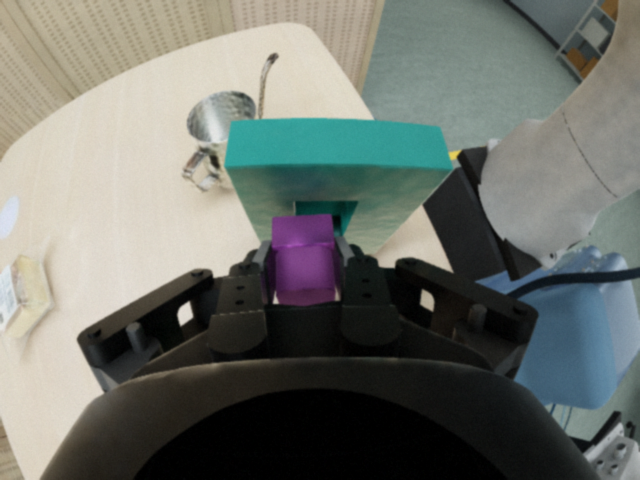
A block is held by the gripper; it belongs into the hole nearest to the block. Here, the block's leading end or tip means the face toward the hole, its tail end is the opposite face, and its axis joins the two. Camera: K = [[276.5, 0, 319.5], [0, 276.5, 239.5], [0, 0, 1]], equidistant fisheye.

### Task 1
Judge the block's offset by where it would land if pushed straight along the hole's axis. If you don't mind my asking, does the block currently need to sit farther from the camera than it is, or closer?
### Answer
farther
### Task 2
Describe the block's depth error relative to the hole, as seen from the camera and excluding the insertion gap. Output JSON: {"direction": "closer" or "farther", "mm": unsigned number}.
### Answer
{"direction": "closer", "mm": 8.3}
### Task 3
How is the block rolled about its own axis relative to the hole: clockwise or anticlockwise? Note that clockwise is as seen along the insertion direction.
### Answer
Anticlockwise
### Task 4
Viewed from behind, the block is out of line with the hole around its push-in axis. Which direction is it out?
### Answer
Counterclockwise
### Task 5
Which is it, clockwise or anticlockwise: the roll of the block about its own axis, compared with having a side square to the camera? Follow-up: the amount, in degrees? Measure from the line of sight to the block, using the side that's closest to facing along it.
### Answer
0 degrees
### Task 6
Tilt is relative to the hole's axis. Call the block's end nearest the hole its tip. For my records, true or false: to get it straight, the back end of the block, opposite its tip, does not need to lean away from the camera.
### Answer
False
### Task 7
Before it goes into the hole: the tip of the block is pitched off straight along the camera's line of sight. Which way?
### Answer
Away from the lens
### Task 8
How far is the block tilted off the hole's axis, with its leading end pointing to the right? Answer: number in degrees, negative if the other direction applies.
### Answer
-2
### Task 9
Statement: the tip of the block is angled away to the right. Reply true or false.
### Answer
false
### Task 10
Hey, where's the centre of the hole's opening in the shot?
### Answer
(322,223)
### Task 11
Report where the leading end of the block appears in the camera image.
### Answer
(303,246)
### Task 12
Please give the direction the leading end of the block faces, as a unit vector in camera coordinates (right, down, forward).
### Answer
[-0.07, -0.85, 0.52]
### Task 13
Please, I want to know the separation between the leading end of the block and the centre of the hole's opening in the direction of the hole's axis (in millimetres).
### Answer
17.5 mm
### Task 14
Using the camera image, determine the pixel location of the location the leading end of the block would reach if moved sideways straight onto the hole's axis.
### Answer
(323,249)
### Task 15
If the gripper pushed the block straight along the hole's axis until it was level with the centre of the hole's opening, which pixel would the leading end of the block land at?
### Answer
(303,219)
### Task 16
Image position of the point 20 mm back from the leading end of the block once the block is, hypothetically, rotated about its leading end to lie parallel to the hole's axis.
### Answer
(304,279)
